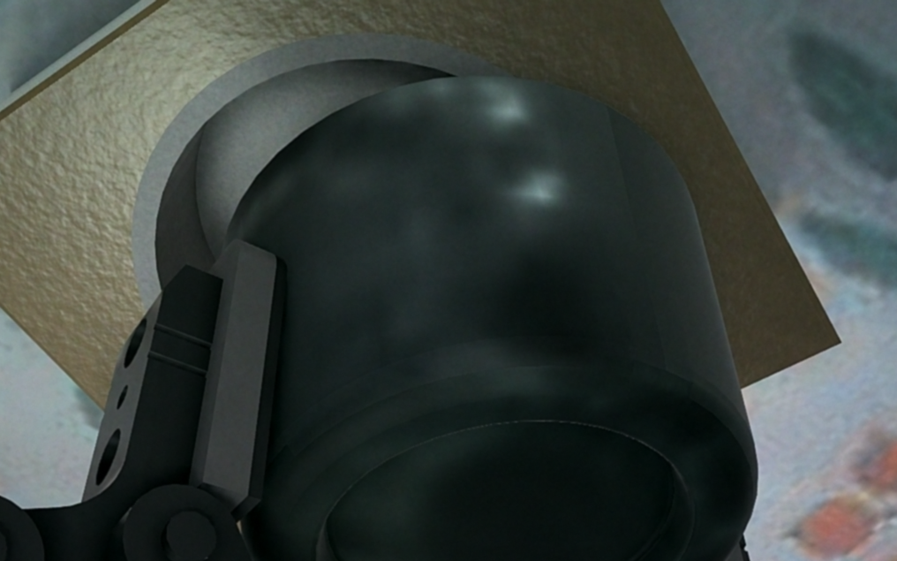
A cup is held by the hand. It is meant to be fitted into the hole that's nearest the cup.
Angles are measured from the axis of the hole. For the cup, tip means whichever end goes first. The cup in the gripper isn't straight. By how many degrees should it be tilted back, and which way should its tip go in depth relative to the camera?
10°, tip away from the camera
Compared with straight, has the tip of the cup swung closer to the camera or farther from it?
closer
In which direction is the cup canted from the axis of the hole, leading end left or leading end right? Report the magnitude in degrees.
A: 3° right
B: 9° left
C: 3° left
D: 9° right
B
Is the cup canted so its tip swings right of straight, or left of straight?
Left
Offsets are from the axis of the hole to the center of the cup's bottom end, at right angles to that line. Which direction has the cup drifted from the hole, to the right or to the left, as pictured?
It has drifted to the right.
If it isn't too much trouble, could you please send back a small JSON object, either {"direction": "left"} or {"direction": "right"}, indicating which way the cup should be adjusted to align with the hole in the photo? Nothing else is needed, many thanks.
{"direction": "left"}
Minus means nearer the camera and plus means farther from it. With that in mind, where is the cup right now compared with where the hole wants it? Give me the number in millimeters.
-7.3 mm
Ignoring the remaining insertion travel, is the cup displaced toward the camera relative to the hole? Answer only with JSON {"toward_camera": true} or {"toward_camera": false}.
{"toward_camera": true}
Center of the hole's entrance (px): (376, 275)
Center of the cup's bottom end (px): (463, 287)
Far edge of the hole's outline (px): (361, 448)
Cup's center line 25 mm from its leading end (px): (482, 400)
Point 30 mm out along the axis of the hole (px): (358, 372)
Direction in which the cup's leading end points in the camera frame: [-0.10, -0.65, 0.75]
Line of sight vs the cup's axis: 41°
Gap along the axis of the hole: 13.4 mm
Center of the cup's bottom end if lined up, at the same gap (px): (369, 314)
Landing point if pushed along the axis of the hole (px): (464, 249)
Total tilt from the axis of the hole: 13°
